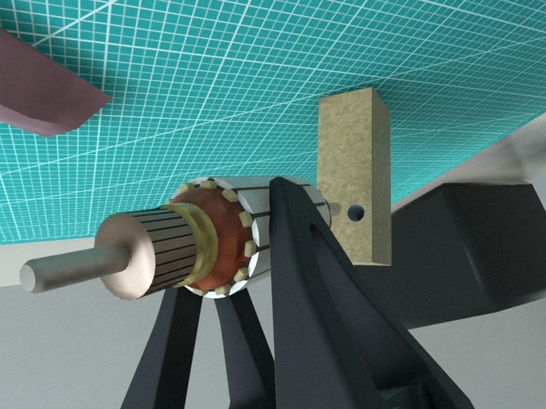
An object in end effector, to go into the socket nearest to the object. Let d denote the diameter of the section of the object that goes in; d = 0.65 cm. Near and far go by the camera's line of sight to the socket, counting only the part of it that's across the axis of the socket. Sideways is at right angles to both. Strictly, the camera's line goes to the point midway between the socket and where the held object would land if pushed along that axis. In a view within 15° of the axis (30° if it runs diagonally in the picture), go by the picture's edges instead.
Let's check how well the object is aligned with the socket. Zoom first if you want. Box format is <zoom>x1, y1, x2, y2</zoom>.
<zoom>300, 150, 400, 250</zoom>
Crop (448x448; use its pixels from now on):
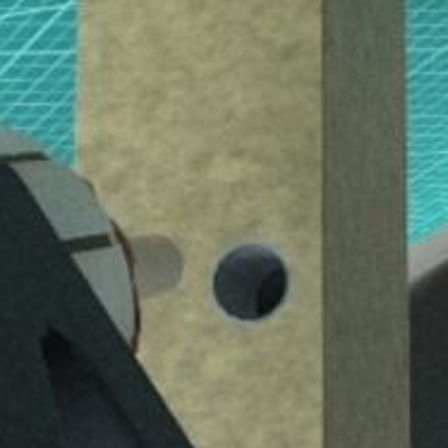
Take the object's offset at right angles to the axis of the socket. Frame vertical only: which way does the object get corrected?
Toward the top
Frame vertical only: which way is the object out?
Toward the bottom
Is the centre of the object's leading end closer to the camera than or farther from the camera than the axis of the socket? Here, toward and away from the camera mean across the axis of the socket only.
Farther
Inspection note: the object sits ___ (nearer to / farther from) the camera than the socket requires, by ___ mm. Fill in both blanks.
Farther from, 1.2 mm
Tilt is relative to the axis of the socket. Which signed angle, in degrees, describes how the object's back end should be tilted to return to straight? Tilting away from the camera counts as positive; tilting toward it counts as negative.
+8°
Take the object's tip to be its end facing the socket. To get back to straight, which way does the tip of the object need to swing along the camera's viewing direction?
Toward the camera
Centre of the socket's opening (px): (249, 282)
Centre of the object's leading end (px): (156, 264)
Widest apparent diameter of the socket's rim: 78 px
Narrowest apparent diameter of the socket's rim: 72 px
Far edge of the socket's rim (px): (216, 267)
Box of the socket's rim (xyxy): [213, 244, 287, 320]
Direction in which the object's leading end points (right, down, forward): [0.48, -0.07, 0.88]
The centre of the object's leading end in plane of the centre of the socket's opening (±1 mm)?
No
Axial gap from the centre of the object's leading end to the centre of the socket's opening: 2.32 cm
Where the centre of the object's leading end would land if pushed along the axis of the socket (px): (232, 296)
